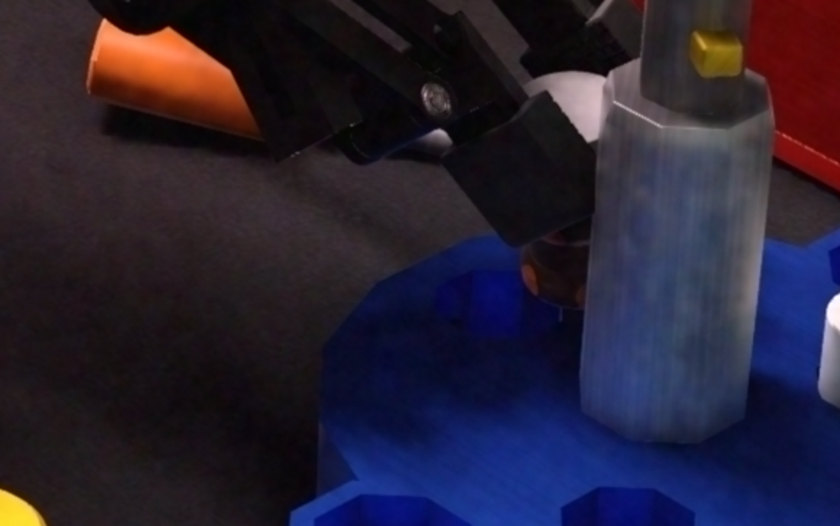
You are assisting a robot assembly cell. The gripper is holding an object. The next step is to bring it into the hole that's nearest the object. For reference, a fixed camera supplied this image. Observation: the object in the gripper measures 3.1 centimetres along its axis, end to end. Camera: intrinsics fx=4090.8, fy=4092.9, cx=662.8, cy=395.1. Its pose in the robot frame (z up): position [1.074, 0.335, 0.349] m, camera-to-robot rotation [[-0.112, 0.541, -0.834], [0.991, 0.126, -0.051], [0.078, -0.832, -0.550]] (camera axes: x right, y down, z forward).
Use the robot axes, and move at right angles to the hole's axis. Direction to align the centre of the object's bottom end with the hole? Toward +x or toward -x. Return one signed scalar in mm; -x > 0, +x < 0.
-2
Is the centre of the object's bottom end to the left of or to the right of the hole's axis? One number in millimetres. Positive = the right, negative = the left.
12
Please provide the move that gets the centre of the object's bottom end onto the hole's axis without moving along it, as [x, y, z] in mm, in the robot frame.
[1.6, -12.1, 0.0]
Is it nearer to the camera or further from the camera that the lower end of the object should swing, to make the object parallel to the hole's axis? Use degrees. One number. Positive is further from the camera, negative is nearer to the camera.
-7.4
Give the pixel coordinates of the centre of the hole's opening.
[499, 303]
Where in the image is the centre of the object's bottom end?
[583, 275]
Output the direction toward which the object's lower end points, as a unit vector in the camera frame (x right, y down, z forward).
[0.07, 0.76, 0.65]
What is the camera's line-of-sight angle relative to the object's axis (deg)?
51.2
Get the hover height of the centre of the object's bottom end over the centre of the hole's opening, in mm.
6
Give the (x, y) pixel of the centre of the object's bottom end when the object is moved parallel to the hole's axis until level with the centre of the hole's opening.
[581, 308]
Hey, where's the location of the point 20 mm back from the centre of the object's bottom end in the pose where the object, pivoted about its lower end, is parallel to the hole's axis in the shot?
[592, 159]
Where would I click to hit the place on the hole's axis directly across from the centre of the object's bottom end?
[501, 271]
